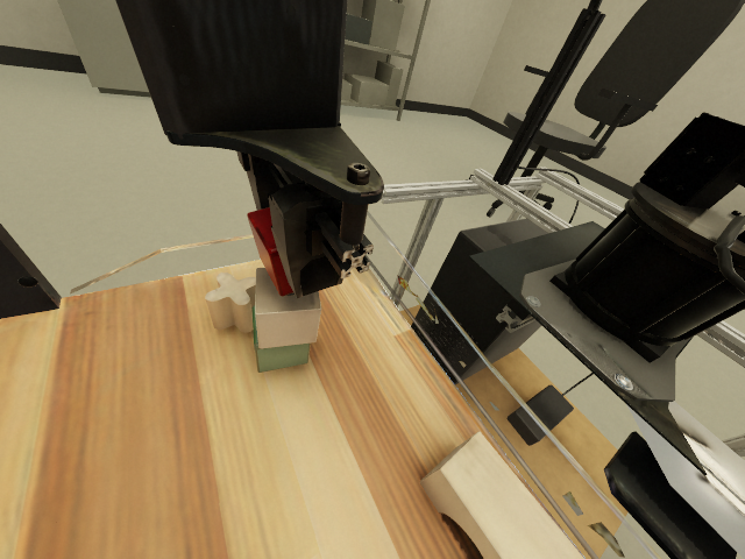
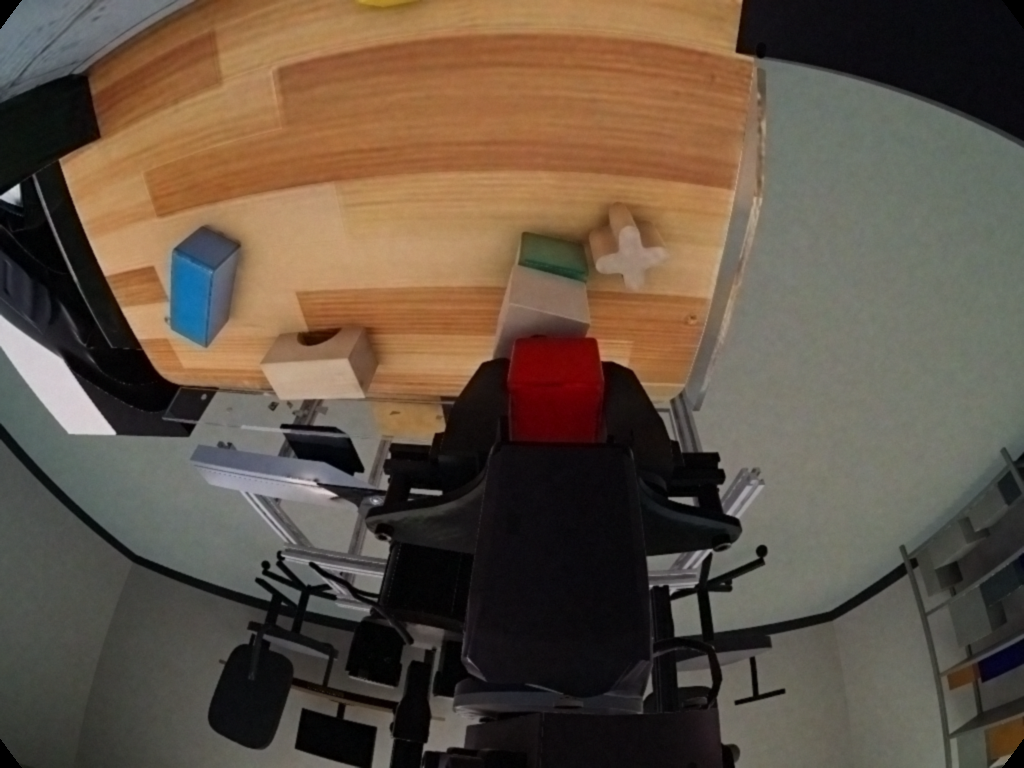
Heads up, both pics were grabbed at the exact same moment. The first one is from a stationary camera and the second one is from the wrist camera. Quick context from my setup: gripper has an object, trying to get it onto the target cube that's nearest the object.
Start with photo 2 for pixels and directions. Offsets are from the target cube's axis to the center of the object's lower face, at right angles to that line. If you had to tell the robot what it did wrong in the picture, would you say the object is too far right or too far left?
I'd say it's too far right.

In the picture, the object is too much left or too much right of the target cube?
Too much right

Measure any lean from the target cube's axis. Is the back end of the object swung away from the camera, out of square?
No

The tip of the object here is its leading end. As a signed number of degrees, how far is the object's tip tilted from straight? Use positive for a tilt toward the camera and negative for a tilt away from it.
-9.2°

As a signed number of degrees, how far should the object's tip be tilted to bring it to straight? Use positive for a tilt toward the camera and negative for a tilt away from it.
+9.2°

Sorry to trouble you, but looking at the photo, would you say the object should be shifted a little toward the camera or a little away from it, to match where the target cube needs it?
toward

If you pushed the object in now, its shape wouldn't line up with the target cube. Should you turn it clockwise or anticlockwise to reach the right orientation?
Turn it clockwise.

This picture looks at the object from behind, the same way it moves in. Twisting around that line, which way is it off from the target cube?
Counterclockwise.

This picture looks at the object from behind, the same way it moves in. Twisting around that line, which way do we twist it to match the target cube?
Clockwise.
